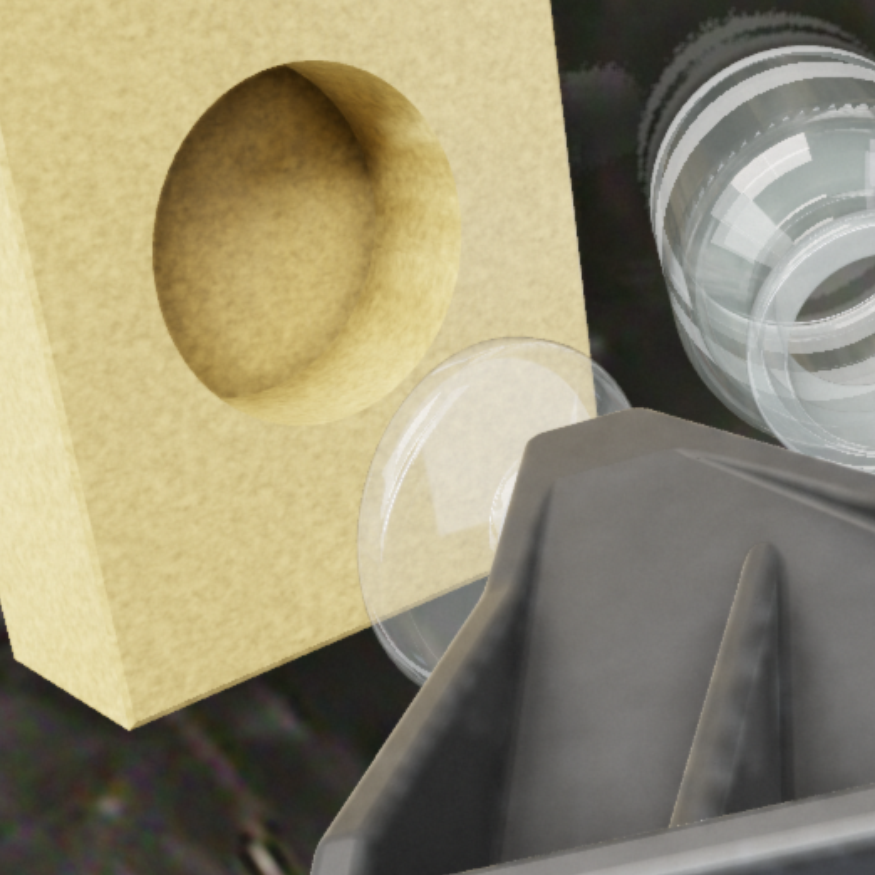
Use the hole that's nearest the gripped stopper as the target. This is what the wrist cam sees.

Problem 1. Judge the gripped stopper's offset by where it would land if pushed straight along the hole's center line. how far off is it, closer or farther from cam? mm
farther, 10 mm
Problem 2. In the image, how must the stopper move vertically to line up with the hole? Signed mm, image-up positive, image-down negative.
+23 mm
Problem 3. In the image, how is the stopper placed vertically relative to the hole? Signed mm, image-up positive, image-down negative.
-23 mm
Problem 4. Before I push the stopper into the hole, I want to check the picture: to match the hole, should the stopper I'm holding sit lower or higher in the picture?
higher
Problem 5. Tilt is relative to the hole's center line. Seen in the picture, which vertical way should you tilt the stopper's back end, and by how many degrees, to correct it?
Down, 4°
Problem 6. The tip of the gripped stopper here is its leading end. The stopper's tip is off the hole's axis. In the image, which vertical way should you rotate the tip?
Up
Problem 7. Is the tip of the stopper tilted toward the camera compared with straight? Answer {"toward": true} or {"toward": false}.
{"toward": true}
